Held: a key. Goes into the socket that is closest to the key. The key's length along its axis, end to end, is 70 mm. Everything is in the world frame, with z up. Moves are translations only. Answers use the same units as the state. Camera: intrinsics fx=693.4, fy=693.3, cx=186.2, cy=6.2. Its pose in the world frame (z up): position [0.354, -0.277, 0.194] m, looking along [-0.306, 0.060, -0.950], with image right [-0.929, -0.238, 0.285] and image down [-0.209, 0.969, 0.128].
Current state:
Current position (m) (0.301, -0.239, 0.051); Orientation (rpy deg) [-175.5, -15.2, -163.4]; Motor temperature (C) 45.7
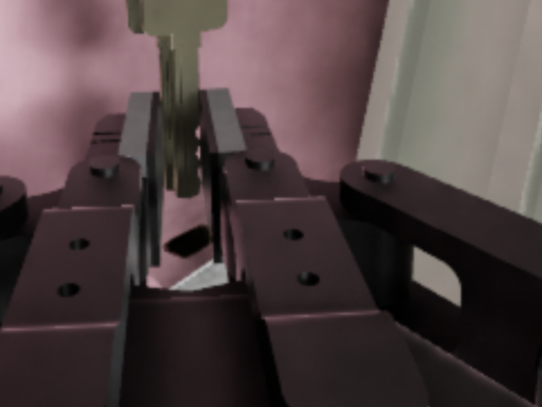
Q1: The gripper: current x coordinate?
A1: 0.301 m
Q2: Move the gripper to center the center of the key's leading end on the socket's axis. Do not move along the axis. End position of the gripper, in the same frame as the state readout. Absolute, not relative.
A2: (0.304, -0.237, 0.064)
